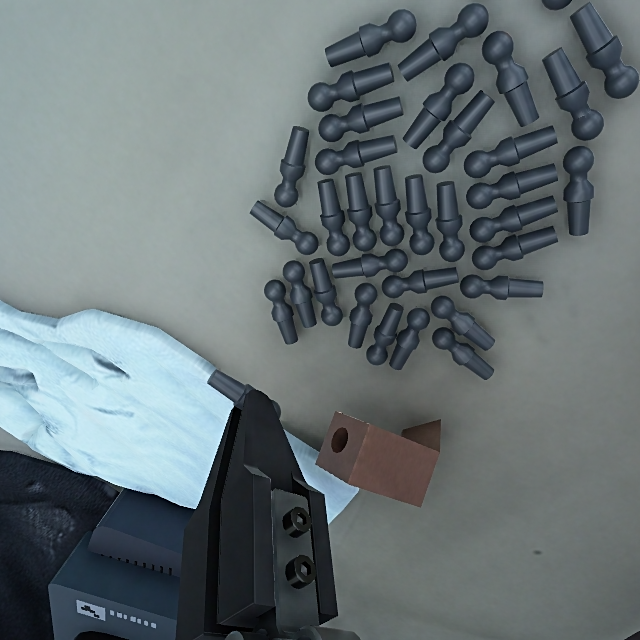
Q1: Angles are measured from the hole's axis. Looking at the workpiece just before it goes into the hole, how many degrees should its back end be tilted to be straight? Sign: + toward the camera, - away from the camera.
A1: +10°

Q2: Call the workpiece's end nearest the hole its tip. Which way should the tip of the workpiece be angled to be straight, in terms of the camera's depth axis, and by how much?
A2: Away from the camera, 10°

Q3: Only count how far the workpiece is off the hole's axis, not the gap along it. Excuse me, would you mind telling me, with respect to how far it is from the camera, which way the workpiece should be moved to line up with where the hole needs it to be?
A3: Farther from the camera

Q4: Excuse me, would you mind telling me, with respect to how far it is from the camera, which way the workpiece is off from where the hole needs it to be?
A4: Too near the camera

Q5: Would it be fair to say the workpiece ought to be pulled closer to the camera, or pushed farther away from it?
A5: pushed

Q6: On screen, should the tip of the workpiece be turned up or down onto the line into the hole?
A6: up
